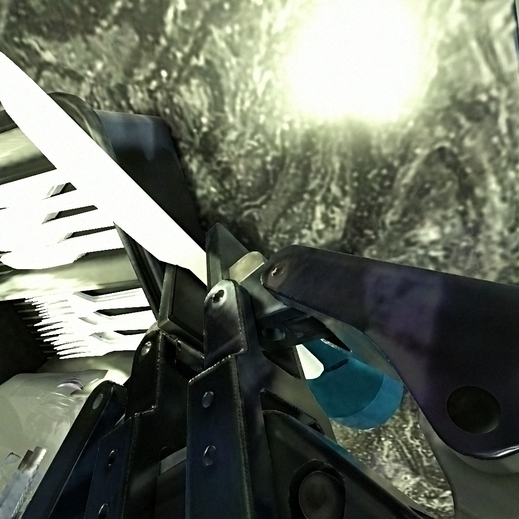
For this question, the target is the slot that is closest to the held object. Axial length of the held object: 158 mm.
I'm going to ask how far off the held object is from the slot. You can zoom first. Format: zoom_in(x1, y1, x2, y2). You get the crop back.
zoom_in(290, 340, 390, 440)
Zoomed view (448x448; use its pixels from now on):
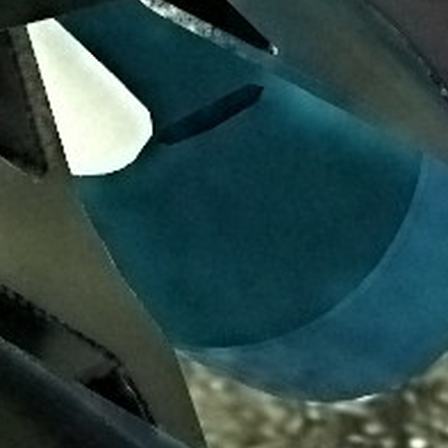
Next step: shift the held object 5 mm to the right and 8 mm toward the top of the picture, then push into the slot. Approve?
No. Swing the held object's back end 4° to the right and 14° toward the bottom of the picture, pivoting on its leading end. Then make that move, and guide it straight in.
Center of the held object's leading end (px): (121, 162)
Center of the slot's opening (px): (210, 116)
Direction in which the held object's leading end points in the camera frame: [0.63, 0.66, 0.42]
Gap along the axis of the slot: 14 mm
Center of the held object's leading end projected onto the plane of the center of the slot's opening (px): (182, 200)
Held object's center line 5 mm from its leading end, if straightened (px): (97, 147)
